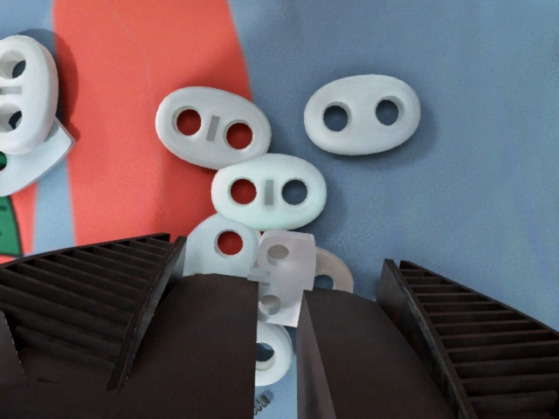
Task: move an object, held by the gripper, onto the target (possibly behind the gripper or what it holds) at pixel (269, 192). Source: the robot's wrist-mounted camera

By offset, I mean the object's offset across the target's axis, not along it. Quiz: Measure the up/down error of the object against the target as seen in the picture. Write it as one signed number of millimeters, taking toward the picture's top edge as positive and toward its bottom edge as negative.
-15.2 mm

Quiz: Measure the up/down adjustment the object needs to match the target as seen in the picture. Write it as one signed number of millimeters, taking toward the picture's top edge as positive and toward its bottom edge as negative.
+15.2 mm

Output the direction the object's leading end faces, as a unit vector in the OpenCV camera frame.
[0.01, -0.34, 0.94]

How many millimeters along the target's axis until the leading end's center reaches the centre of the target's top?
Hard to tell from nearly end-on: about 0 to 12 mm. A side view would settle it.

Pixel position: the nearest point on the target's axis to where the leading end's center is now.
[269, 194]

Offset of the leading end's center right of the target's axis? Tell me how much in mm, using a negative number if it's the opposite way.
2.1

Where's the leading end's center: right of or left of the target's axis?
Right

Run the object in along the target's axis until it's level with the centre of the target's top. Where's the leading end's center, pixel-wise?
[279, 269]

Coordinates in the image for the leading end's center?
[280, 274]

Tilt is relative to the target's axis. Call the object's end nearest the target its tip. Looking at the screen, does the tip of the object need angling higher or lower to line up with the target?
Lower

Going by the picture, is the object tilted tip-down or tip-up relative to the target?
tip-up
